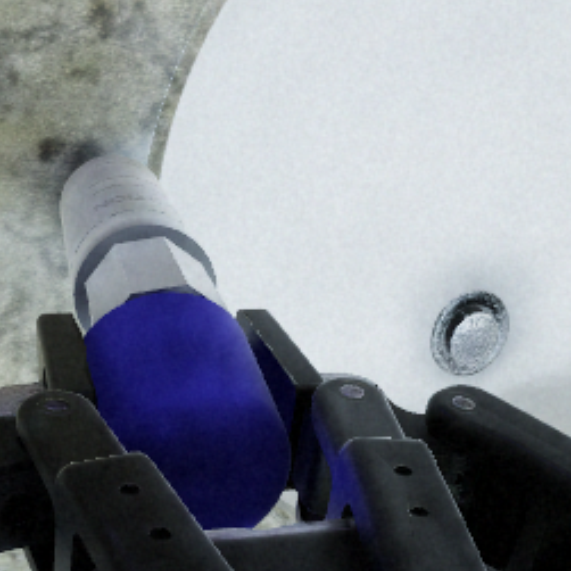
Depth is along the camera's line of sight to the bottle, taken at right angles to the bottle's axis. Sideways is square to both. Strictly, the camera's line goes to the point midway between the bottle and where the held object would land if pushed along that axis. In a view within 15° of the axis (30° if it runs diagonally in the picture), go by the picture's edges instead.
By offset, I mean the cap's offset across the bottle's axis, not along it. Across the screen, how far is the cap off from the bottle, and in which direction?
2.5 mm to the left
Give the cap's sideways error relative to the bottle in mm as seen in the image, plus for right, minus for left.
-2.5 mm
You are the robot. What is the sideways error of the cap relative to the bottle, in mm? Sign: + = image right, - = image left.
-2.5 mm
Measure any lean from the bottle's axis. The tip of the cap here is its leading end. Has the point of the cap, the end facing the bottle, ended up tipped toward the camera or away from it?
Toward the camera
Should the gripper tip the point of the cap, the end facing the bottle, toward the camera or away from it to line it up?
Away from it
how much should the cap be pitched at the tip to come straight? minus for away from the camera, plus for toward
-10°
